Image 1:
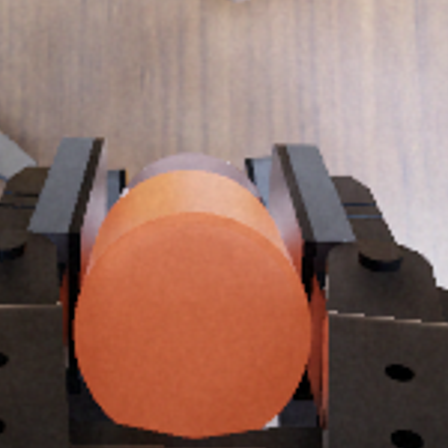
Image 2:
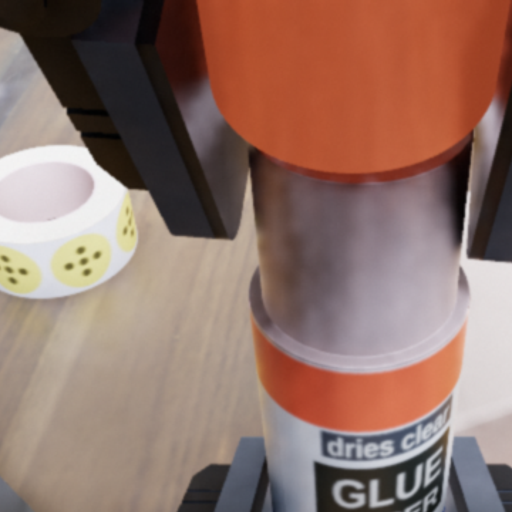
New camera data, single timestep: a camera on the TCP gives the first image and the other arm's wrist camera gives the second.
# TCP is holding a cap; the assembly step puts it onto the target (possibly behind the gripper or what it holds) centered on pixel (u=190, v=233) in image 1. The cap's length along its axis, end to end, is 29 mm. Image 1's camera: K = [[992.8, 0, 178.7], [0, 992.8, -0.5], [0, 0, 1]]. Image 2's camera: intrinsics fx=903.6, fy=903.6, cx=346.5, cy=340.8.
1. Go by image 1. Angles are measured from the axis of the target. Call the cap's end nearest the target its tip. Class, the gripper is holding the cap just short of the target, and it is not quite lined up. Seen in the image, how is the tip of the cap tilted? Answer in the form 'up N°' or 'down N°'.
up 12°
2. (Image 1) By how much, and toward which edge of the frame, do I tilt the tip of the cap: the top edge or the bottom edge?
12° toward the bottom edge
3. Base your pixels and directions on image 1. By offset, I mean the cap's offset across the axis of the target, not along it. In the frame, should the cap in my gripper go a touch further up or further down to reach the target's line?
up
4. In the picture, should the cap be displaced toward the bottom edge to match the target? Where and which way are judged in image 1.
No
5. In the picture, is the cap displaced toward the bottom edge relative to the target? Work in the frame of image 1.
Yes
